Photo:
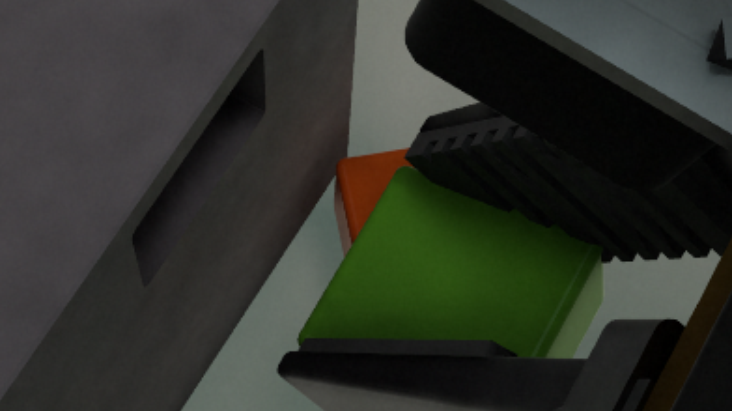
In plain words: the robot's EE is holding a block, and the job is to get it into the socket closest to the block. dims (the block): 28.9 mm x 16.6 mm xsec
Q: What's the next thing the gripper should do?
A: Swing the block's rear end 5° down in the image and 10° away from the camera, pivoting on its leading end. Move the block 3 mm up in the image and 20 mm toward the camera. Then push it straight in.
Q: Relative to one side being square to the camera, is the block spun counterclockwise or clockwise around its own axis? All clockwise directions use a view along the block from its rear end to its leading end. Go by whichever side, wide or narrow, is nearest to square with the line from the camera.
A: clockwise
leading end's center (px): (356, 276)
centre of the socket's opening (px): (202, 170)
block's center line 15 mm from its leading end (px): (457, 319)
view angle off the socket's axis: 74°
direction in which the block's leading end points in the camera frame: [-0.82, -0.38, 0.43]
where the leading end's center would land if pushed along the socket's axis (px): (228, 206)
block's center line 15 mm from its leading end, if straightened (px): (455, 331)
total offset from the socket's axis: 20 mm
